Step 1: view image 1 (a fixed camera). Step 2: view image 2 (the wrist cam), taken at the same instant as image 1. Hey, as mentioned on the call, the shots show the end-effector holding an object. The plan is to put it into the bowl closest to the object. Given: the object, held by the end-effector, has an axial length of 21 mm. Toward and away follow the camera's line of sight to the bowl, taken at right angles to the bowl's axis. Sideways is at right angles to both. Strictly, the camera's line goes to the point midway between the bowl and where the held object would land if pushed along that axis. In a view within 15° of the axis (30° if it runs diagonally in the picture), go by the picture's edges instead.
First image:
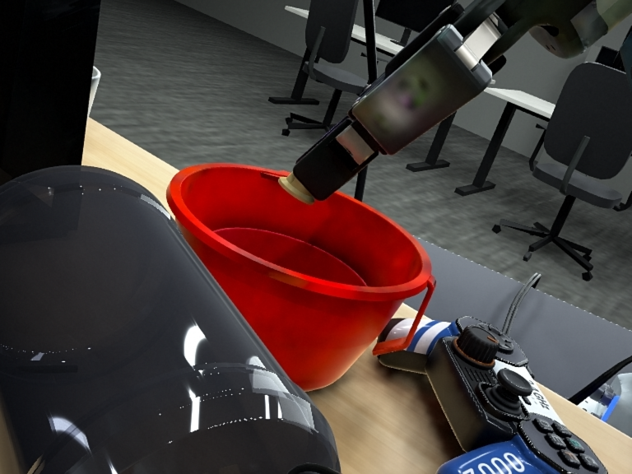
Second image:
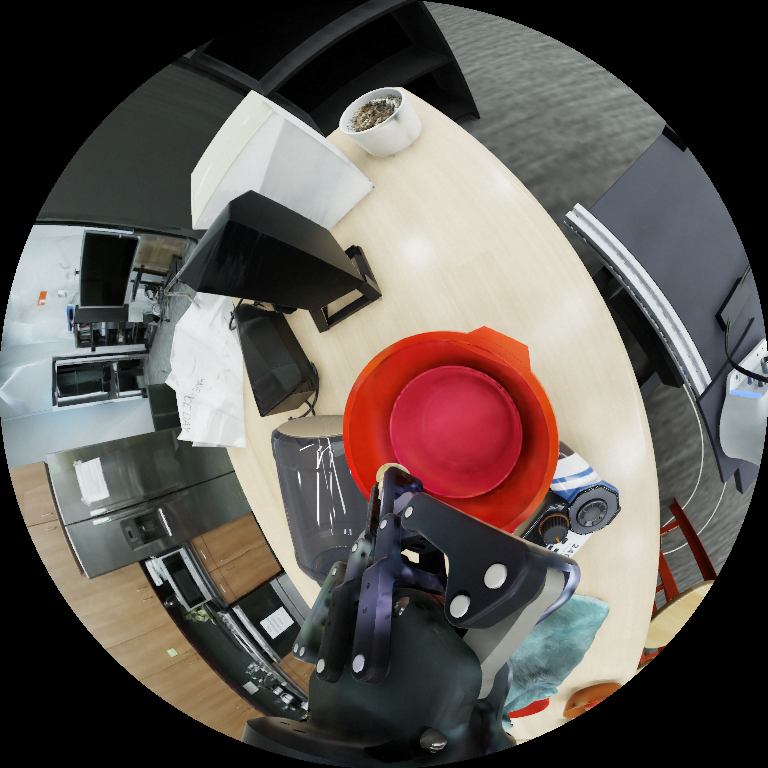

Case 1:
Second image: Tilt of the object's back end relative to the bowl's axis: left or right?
right
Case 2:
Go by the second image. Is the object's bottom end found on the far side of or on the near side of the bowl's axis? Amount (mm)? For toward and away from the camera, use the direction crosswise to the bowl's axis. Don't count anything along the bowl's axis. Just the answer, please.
23 mm to the far side
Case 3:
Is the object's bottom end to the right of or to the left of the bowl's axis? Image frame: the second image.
left
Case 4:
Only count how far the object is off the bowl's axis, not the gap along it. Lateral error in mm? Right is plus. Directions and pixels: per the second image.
-7 mm
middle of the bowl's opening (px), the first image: (304, 220)
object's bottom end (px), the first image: (295, 192)
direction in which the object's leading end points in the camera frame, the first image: [-0.56, 0.78, 0.26]
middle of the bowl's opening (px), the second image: (437, 452)
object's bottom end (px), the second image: (393, 478)
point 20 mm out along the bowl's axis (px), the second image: (426, 464)
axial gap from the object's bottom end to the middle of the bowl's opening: 20 mm
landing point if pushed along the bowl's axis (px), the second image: (408, 465)
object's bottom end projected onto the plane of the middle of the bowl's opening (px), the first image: (283, 228)
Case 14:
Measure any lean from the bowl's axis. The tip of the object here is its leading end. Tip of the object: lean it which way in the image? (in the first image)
Right
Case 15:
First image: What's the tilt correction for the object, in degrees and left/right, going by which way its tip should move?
15° right
